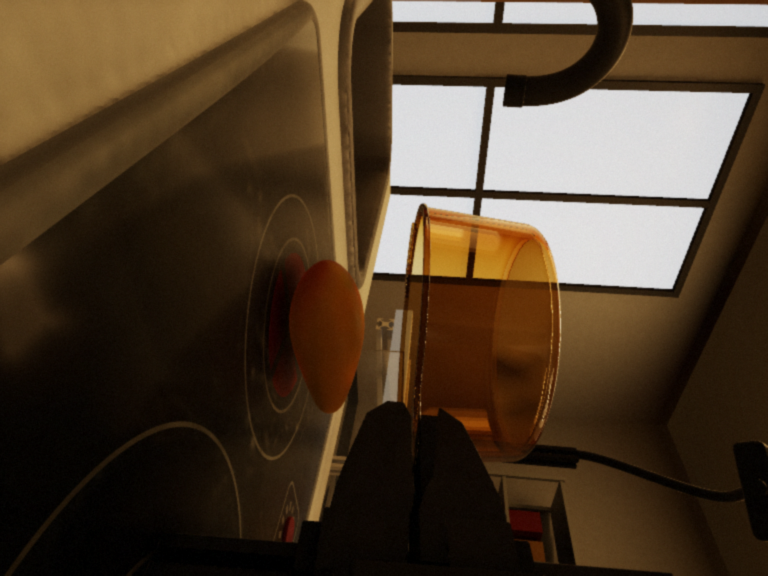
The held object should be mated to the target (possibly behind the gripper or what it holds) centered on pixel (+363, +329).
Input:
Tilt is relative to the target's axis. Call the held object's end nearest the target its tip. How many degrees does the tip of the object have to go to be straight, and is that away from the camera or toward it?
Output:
6°, away from the camera
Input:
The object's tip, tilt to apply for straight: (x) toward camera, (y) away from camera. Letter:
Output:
y
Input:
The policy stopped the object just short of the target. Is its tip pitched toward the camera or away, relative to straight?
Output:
Its tip is pitched toward the camera.
